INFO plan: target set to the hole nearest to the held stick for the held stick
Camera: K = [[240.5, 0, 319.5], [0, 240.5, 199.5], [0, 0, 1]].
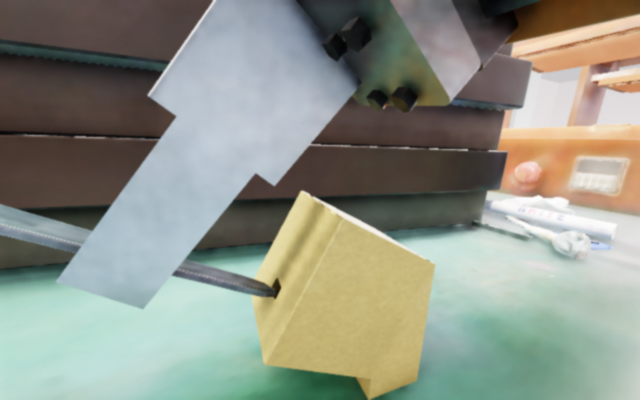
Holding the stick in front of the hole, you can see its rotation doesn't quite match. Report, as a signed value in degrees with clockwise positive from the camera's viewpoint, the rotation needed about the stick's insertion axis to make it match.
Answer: -14 degrees
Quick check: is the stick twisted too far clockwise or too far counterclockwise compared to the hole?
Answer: clockwise
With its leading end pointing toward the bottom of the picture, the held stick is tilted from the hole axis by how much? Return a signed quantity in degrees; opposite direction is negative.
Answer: -1
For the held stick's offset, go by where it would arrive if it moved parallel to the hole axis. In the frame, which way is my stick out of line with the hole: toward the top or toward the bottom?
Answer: bottom
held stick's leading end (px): (274, 293)
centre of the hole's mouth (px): (276, 288)
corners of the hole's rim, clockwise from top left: (277, 276), (281, 288), (274, 300), (270, 288)
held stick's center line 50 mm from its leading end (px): (70, 238)
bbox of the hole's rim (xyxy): [270, 276, 281, 300]
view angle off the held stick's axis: 66 degrees
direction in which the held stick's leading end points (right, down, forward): [0.80, 0.41, 0.43]
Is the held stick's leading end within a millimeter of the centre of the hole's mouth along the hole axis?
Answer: yes
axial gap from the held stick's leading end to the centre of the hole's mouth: 0.0 mm
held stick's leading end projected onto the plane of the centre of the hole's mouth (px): (274, 293)
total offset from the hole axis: 1.6 mm
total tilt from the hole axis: 1 degree
